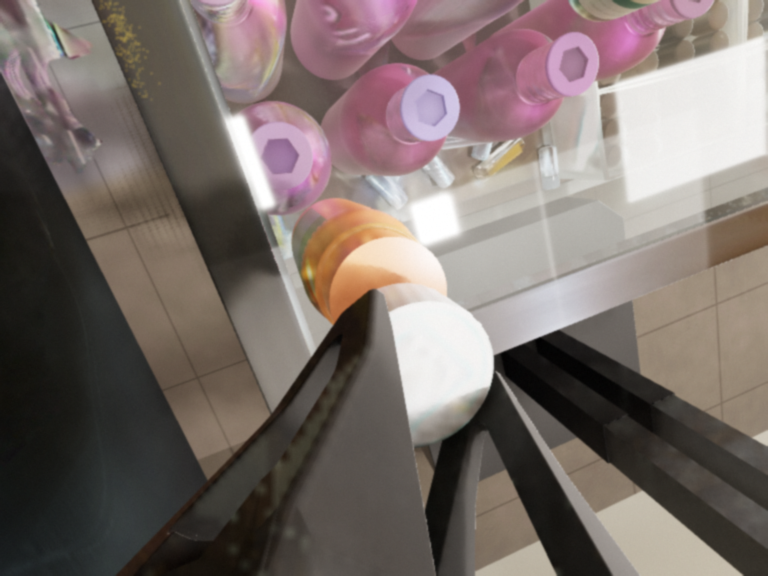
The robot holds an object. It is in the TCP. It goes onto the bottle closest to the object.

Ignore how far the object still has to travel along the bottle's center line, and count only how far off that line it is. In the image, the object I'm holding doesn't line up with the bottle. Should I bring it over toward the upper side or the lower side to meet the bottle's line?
upper

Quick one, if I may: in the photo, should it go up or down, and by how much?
Up, 12 mm

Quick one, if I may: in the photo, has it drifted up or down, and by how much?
Down, 12 mm

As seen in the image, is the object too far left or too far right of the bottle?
Too far left

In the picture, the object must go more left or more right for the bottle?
More right
